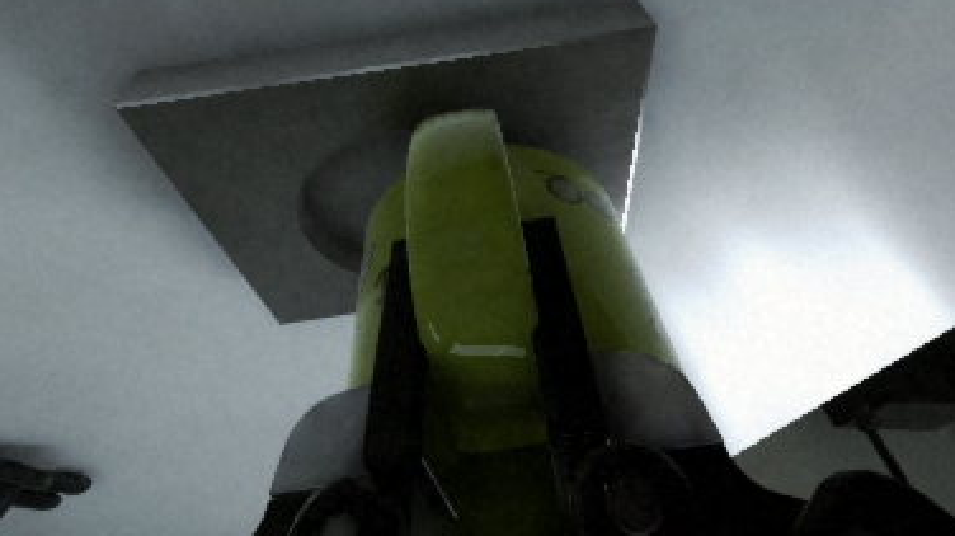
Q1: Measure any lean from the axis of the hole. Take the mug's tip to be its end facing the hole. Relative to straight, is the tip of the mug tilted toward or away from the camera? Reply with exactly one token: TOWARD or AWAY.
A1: AWAY
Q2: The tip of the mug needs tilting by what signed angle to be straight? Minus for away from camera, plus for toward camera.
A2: +3°
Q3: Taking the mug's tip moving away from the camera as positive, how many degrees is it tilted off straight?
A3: 3°
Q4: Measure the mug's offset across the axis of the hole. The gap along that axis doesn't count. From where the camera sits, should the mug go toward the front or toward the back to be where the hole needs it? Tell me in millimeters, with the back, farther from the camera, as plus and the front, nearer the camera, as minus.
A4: +11.3 mm
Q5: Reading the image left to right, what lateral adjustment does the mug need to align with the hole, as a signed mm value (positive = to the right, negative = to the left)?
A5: -27.3 mm
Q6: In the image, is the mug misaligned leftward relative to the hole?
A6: No
